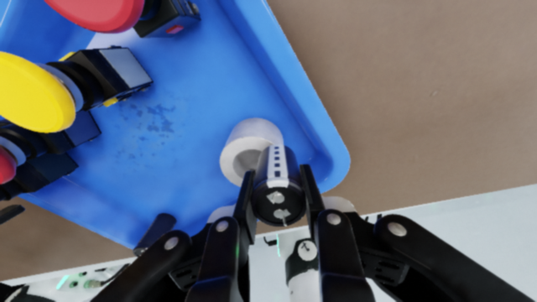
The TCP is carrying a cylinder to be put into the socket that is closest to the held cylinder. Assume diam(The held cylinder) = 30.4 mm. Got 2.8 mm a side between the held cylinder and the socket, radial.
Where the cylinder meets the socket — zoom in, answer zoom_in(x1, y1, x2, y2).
zoom_in(170, 90, 370, 290)
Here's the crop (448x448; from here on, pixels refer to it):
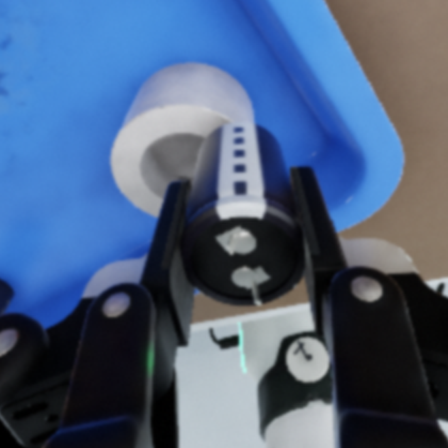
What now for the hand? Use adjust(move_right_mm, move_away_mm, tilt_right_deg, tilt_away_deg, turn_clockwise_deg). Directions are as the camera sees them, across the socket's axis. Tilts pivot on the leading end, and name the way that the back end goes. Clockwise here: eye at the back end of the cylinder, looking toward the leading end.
adjust(-20.5, 13.0, 2, 9, 0)
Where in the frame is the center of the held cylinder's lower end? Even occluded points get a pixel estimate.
(240, 160)
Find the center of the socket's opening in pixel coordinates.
(185, 171)
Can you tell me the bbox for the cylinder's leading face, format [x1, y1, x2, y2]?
[198, 120, 282, 196]
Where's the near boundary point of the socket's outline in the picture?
(185, 132)
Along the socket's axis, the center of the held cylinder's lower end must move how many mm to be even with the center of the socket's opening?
8 mm
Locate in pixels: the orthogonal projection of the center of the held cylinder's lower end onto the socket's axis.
(183, 184)
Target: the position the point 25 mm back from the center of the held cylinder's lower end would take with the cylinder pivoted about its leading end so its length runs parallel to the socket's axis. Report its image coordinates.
(242, 208)
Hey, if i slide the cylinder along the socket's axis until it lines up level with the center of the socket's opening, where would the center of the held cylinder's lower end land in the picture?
(239, 147)
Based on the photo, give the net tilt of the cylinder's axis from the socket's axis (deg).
9.5
